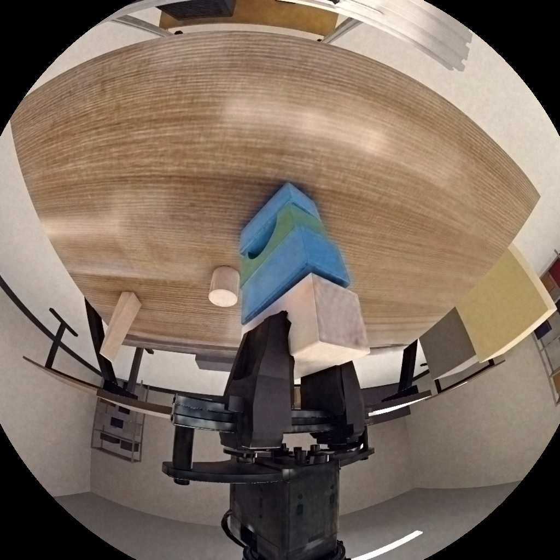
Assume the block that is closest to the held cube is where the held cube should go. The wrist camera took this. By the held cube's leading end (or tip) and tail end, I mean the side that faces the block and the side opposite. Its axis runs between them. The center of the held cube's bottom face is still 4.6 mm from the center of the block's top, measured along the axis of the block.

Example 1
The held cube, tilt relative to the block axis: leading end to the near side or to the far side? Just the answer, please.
Near side
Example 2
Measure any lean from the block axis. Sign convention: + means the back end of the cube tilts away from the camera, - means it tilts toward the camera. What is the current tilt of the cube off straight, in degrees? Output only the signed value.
+2
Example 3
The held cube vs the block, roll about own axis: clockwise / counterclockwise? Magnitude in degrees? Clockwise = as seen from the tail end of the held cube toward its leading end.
0°
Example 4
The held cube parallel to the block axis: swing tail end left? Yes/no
No
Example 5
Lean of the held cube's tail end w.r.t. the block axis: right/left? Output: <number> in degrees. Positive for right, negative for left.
-2
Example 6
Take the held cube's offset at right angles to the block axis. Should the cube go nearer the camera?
No
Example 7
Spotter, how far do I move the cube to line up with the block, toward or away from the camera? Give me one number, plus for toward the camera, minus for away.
-1.6 mm
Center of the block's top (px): (291, 307)
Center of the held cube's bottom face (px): (294, 313)
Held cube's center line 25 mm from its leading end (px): (296, 359)
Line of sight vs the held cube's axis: 60°
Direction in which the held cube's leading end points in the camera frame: [-0.01, -0.78, 0.62]
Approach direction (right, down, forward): [-0.04, -0.75, 0.66]
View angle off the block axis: 56°
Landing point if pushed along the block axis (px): (293, 305)
